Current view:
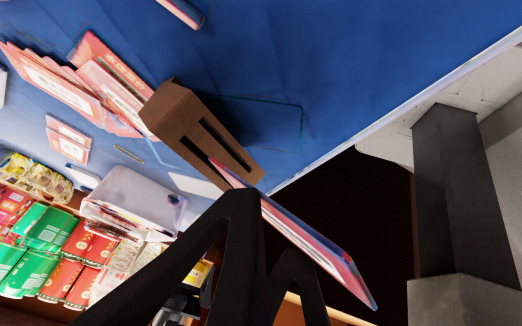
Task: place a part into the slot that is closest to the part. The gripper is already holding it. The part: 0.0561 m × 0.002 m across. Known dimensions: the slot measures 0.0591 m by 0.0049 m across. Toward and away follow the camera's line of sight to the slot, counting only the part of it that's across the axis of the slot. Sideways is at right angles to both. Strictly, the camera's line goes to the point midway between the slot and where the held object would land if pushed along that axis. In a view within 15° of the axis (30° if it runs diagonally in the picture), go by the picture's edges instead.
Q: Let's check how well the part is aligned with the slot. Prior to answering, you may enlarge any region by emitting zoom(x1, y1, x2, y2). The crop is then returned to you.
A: zoom(120, 20, 420, 320)
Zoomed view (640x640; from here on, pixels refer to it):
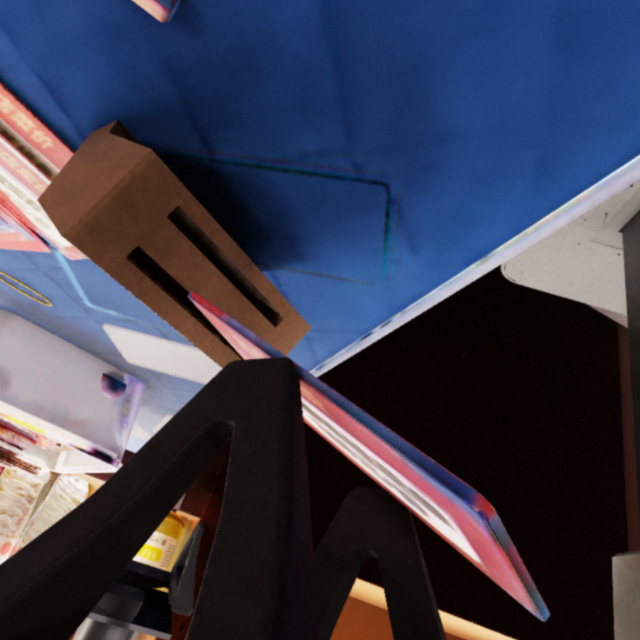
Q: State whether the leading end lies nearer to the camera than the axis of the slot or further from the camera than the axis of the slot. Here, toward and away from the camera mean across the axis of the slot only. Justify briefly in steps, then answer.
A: Leading end at [244, 354], slot at [197, 310]
Gap along the axis ≈ 28.2 mm
Pushed straight in, it lands at [205, 317]
Its miss has a component of 11.4 px further from the camera
Scale that way ≈ 2.59 px/mm
Offset = 11.4 / 2.59 = 4.4 mm
Answer: Further
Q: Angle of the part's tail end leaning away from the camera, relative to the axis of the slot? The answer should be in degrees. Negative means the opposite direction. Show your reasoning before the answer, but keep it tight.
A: Leading end at [244, 354]
50 mm back along its center line: [359, 446]
If it were straight, that would be at [350, 456]
The difference has a component of 0.8 px further from the camera
At about 2.78 px/mm, that's 0.8 / 2.78 = 0.3 mm
Its tail end leans asin(0.3 / 50) = 0° that way
Answer: 0
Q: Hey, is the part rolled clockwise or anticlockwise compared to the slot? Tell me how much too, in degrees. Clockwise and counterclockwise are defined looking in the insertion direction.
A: Clockwise, 5°
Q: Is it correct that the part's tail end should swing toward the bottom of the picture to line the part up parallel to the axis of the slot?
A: Yes
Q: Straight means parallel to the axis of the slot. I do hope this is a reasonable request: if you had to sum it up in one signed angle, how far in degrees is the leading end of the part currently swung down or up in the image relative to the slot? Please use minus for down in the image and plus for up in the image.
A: -3°
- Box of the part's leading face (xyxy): [185, 289, 290, 405]
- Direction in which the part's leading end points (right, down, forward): [-0.58, -0.32, 0.75]
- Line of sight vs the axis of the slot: 31°
